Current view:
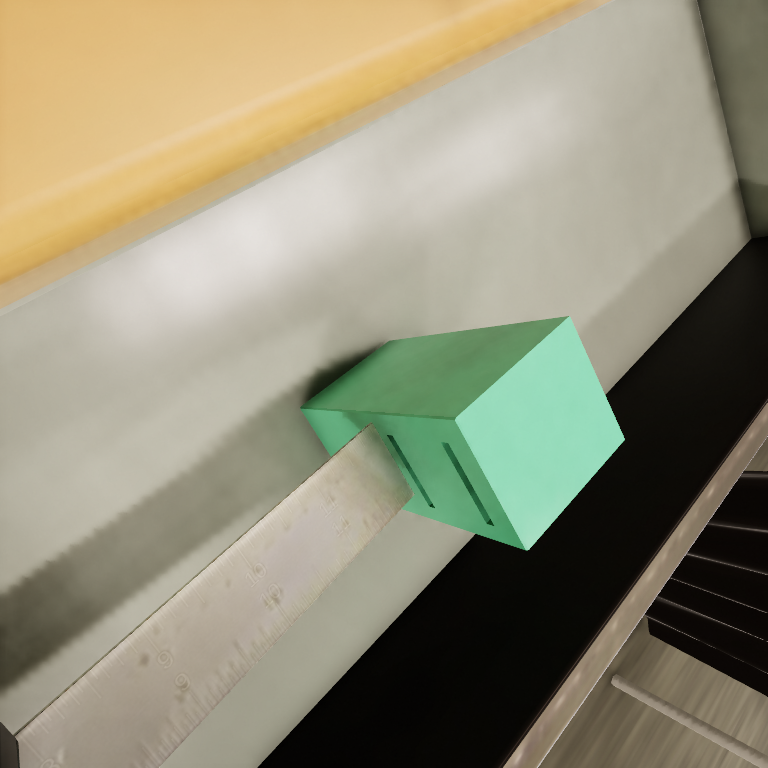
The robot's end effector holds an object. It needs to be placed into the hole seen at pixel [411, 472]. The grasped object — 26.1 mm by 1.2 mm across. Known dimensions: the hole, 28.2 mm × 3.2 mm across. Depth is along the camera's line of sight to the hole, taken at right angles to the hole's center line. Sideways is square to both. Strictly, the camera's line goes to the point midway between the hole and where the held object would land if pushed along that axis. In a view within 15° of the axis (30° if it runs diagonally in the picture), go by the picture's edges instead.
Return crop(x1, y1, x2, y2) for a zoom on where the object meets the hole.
crop(70, 270, 530, 730)
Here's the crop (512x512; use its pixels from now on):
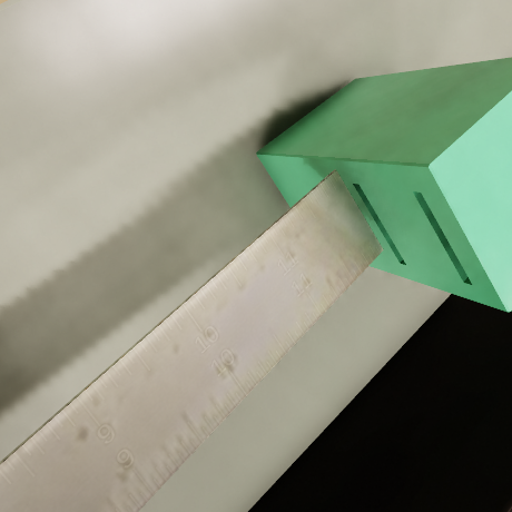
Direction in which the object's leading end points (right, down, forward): [0.63, -0.52, 0.58]
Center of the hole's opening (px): x=380, y=225
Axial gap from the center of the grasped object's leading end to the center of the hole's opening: 0.44 cm
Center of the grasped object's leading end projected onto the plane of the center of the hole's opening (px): x=371, y=200
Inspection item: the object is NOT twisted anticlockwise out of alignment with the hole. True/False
False
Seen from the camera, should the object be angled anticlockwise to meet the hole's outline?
No
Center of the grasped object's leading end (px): x=359, y=210
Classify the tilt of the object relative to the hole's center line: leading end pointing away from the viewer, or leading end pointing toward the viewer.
Away
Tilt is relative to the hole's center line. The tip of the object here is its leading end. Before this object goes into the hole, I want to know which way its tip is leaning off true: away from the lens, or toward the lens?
Away from the lens
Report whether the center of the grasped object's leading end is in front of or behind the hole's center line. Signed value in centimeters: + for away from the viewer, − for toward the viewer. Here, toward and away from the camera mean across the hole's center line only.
-0.68
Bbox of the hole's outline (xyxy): [352, 183, 406, 265]
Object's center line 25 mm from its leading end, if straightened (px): x=288, y=272
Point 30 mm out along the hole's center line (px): x=299, y=298
